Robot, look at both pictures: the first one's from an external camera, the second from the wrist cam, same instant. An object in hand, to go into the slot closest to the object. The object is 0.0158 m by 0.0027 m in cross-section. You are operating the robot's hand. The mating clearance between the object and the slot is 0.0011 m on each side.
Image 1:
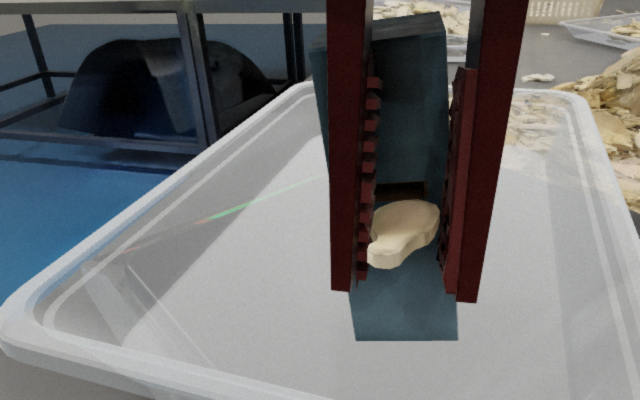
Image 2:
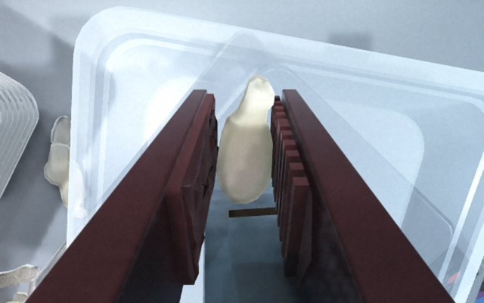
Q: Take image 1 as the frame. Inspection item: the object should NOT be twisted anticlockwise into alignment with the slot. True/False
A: True
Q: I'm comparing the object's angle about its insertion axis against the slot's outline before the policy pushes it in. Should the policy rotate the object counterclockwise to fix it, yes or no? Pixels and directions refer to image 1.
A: No.
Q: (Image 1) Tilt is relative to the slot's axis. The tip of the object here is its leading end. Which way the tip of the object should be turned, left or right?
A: It should be turned to the left.
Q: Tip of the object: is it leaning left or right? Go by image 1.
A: Right.
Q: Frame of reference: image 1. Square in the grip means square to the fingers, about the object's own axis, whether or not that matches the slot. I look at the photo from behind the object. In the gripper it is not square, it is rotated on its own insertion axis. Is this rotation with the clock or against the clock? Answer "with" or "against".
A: against
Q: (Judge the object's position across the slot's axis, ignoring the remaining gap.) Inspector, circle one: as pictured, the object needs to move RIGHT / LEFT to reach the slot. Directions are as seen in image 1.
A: Left
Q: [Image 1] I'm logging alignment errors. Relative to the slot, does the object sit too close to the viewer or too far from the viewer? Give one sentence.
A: It sits too far from the viewer.
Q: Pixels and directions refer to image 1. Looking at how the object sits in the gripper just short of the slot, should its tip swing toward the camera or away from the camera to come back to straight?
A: Its tip should swing 10° toward the camera.
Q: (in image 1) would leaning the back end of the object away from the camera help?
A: yes
